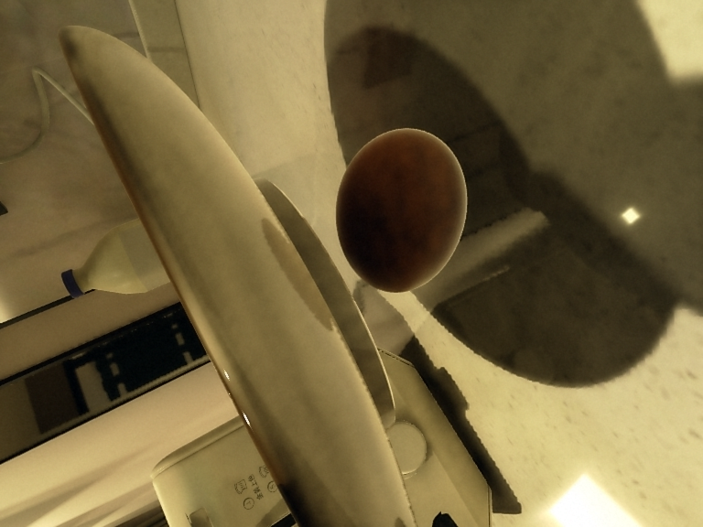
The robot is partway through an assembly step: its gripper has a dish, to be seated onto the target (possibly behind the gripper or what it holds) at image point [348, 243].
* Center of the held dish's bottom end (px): (319, 305)
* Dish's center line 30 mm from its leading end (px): (232, 351)
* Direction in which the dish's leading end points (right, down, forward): [0.85, -0.43, 0.29]
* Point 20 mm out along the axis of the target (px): (292, 269)
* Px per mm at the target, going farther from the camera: 1.0
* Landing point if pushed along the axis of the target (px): (362, 284)
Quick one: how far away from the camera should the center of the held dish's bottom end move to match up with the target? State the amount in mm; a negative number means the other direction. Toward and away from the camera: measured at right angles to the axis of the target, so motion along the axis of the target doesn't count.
-5
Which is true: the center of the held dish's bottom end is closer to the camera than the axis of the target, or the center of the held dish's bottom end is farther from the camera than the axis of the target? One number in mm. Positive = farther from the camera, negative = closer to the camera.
5
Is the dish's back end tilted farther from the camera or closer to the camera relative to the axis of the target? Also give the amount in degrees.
Farther, 1 deg
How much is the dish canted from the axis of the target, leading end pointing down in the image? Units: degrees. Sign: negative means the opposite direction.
-2
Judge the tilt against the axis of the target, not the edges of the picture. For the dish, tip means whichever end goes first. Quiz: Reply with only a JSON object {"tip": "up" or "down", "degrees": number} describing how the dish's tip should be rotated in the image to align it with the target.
{"tip": "down", "degrees": 2}
